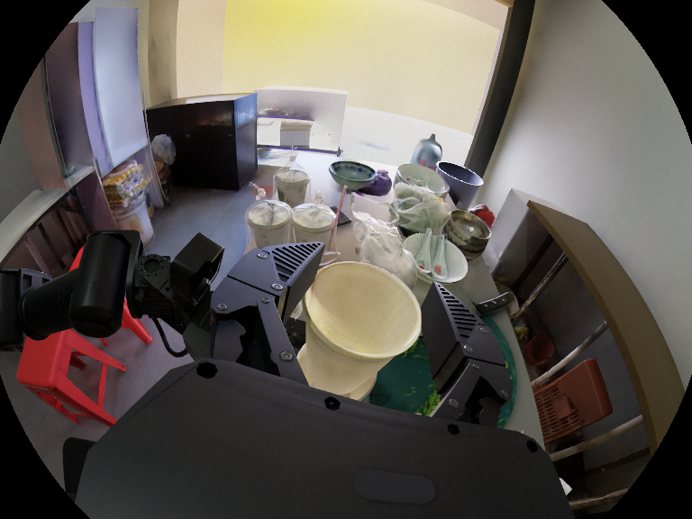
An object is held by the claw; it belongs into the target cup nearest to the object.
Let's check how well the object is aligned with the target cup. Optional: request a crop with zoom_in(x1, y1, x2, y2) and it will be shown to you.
zoom_in(250, 260, 440, 450)
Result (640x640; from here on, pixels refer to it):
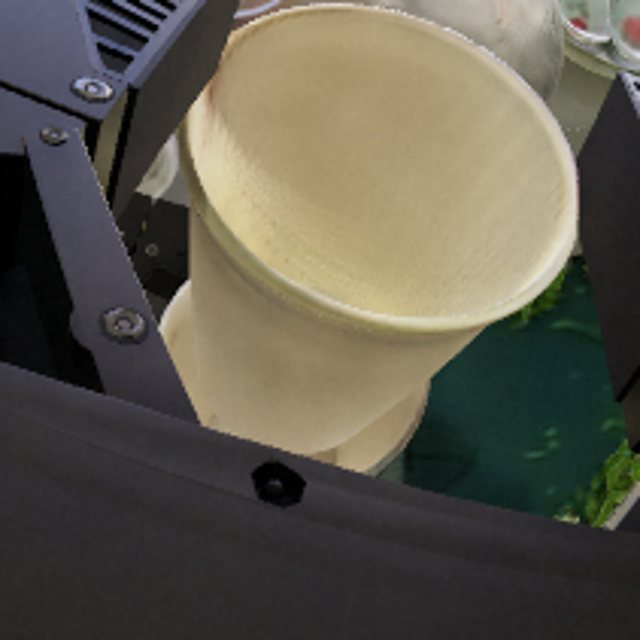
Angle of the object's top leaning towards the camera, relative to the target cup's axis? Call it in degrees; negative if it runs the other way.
-5
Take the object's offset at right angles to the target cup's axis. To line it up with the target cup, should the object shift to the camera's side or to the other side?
the other side
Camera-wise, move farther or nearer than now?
Farther
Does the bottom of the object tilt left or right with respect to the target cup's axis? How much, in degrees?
Left, 4 degrees
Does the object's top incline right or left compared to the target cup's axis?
Right
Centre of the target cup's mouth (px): [293, 360]
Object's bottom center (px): [290, 368]
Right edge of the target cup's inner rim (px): [422, 393]
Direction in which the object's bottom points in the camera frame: [-0.22, 0.76, 0.62]
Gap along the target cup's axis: 3.9 mm
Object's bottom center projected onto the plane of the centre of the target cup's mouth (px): [288, 373]
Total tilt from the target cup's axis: 6 degrees
